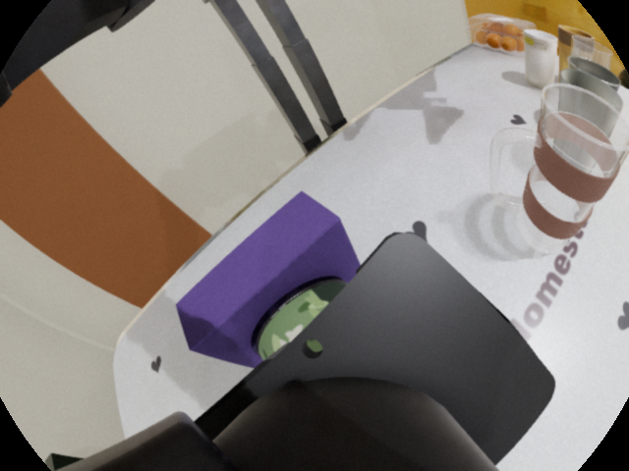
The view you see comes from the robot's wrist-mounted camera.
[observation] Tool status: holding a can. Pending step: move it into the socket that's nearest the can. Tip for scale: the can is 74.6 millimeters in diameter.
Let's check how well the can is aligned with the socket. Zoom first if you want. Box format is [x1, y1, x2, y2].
[210, 270, 380, 440]
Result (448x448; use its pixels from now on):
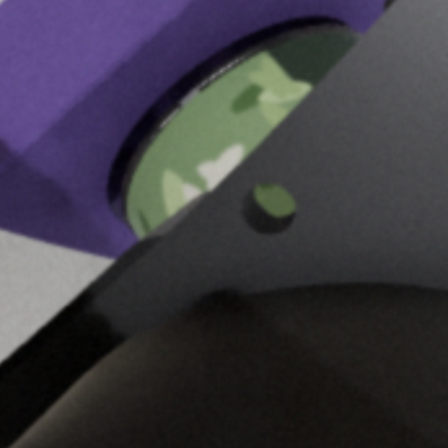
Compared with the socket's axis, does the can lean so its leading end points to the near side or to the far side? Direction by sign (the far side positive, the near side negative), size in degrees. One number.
+3
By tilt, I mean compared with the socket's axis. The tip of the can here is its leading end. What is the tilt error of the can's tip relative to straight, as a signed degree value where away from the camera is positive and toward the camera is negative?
+3°
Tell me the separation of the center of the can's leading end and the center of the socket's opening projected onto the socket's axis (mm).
4.2
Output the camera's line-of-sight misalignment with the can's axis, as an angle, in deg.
61
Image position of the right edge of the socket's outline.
(361, 43)
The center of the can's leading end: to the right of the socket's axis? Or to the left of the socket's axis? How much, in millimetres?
1.0 mm right
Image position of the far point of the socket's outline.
(281, 180)
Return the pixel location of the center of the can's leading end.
(258, 145)
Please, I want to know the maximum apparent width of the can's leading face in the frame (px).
302
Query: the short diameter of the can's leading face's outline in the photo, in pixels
150
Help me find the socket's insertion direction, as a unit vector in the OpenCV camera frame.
[-0.57, -0.50, 0.65]
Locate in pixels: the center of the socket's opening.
(245, 136)
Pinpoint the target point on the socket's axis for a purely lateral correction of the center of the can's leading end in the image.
(254, 147)
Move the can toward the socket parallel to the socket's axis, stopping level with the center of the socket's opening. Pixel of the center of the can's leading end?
(248, 134)
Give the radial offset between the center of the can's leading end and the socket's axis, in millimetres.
1.1
